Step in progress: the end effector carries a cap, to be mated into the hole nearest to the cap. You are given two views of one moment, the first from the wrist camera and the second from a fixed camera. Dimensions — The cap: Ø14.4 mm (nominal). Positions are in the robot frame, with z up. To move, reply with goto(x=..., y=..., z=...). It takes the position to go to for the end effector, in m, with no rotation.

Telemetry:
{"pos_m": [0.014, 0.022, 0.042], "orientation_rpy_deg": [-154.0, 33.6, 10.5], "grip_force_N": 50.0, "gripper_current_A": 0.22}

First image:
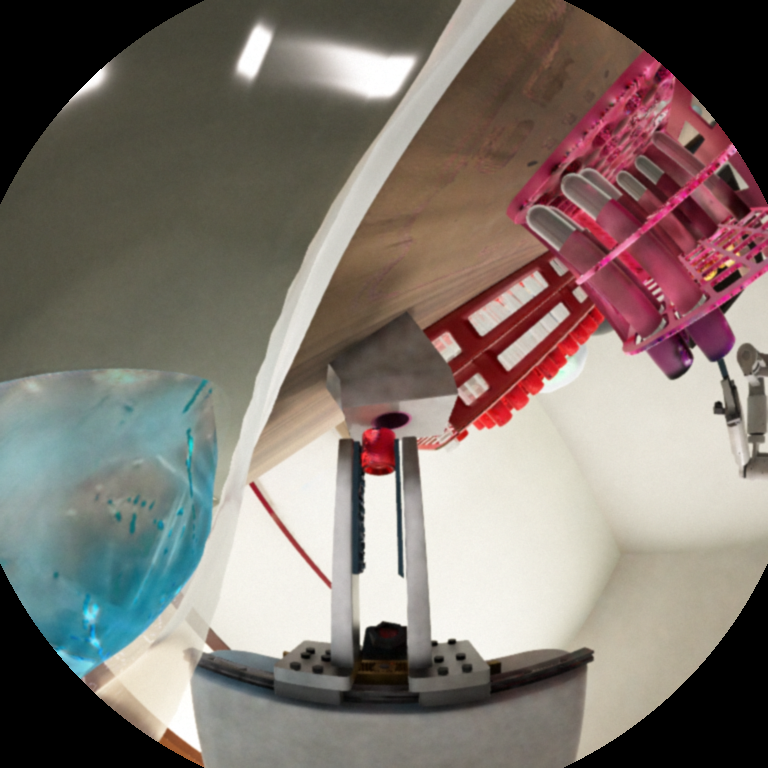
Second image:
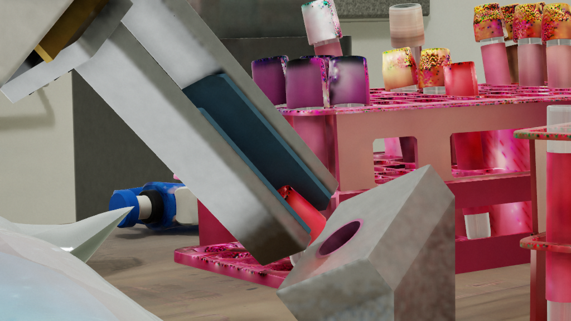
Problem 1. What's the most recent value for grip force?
50.0 N
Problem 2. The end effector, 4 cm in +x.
goto(x=0.054, y=0.022, z=0.042)
